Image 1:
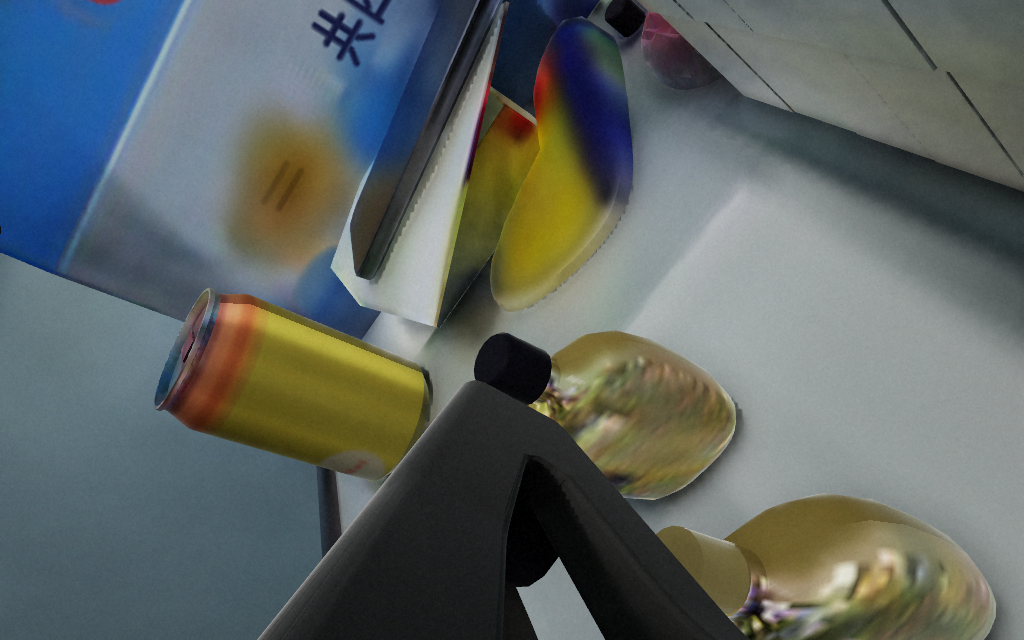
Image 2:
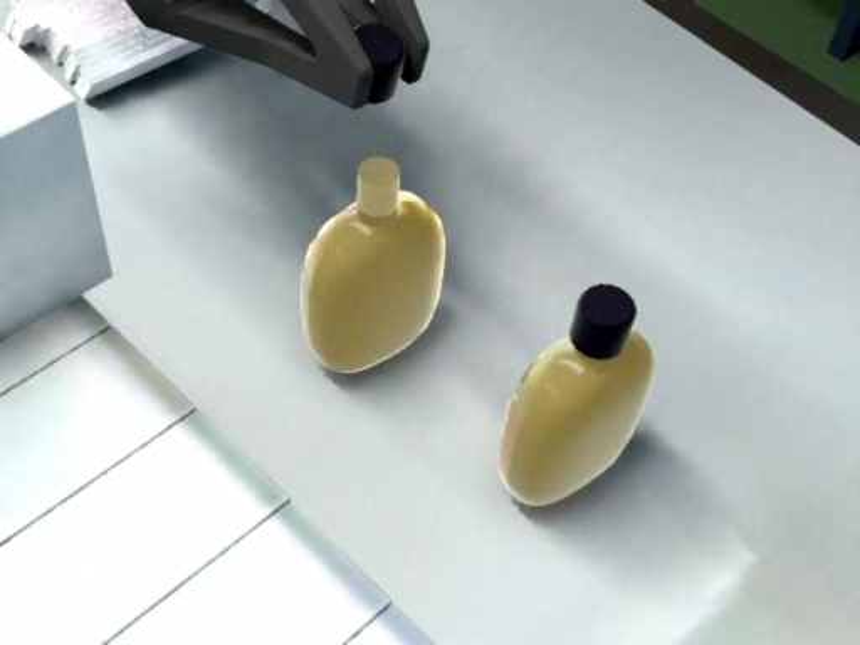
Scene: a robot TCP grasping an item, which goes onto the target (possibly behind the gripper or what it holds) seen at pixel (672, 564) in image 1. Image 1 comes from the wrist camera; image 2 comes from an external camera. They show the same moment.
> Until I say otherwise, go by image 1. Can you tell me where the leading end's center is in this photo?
[538, 526]
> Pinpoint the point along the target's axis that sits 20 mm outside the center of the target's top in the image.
[577, 536]
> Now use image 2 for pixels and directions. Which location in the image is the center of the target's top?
[379, 171]
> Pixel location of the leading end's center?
[368, 82]
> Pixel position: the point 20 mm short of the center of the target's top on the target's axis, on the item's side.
[381, 116]
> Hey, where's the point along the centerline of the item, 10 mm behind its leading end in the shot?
[373, 54]
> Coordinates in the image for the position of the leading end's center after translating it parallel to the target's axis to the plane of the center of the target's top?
[364, 168]
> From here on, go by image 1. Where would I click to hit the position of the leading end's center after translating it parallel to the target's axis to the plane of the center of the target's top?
[692, 571]
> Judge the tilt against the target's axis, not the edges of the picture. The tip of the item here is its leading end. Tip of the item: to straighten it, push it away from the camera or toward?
Away
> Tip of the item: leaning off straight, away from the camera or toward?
Toward
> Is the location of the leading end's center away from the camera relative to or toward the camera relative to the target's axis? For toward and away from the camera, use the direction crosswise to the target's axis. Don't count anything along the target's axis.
toward
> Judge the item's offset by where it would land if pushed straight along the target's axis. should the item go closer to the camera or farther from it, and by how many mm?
farther from the camera, 4.0 mm
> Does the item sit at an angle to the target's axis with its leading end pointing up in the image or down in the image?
down
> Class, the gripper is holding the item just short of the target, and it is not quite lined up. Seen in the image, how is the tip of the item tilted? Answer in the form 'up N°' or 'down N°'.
down 6°
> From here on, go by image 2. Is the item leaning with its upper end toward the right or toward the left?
Its upper end is leaning toward the right.
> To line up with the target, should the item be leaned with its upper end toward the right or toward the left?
Its upper end should be leaned toward the left.
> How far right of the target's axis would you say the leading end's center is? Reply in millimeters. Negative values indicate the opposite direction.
-3.9
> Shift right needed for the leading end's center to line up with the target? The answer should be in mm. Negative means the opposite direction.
+3.9
